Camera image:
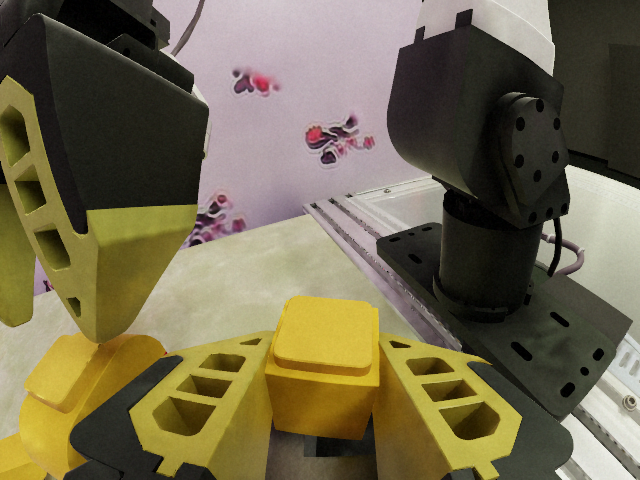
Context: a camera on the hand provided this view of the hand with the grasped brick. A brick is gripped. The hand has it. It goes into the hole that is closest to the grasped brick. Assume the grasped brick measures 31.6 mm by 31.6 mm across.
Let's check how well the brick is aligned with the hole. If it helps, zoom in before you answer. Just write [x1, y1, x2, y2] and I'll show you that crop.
[210, 230, 460, 480]
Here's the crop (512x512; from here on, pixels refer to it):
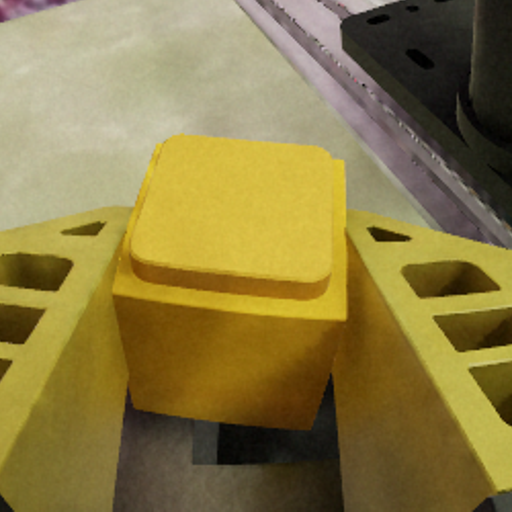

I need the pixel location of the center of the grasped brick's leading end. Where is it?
[232, 350]

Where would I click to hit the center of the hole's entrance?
[282, 385]

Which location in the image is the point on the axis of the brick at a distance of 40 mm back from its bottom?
[238, 213]

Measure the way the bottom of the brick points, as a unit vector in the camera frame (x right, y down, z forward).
[-0.01, 0.88, 0.48]

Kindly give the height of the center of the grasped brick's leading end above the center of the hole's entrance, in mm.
3.1 mm

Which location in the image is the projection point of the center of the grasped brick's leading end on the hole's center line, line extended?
[281, 378]

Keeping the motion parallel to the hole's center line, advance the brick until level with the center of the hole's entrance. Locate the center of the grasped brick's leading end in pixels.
[235, 358]

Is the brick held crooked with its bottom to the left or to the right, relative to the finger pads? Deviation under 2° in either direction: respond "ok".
ok

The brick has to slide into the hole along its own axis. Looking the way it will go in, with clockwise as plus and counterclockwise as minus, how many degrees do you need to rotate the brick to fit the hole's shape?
-6°

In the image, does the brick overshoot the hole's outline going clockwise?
Yes.

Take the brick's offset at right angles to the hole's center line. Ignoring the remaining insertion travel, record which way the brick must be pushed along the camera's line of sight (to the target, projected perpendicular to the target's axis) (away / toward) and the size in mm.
Toward, 8.7 mm

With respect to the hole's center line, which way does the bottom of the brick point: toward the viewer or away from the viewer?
away

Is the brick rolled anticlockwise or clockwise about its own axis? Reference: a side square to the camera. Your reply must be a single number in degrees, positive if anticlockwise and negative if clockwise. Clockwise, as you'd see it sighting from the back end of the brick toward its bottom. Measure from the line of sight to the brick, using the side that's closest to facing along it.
-5

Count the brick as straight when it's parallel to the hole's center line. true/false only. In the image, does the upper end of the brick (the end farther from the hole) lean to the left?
false

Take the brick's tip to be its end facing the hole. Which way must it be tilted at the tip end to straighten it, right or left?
right

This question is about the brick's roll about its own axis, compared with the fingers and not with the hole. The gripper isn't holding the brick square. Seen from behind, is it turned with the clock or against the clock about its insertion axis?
It's turned with the clock.

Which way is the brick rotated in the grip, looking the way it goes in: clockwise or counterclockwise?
clockwise
